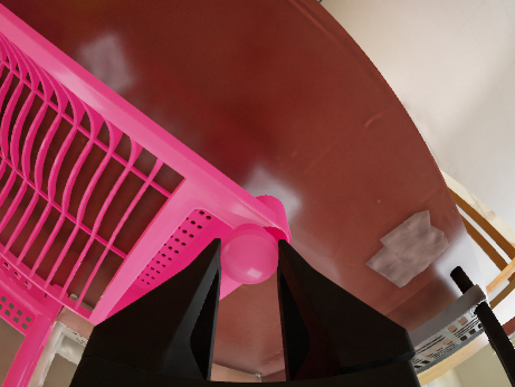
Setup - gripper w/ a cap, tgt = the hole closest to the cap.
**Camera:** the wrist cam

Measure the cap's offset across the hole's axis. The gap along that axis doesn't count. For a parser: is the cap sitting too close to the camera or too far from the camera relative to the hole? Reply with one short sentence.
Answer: It is too close to the camera.

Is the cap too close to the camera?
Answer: Yes.

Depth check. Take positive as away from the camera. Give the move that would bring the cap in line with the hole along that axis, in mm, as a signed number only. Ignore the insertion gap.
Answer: +7.3

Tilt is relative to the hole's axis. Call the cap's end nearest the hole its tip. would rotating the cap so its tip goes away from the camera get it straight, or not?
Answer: no

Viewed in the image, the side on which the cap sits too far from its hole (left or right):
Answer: Left

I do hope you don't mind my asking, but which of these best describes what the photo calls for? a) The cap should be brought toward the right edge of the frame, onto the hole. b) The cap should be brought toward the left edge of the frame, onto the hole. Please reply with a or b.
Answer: a
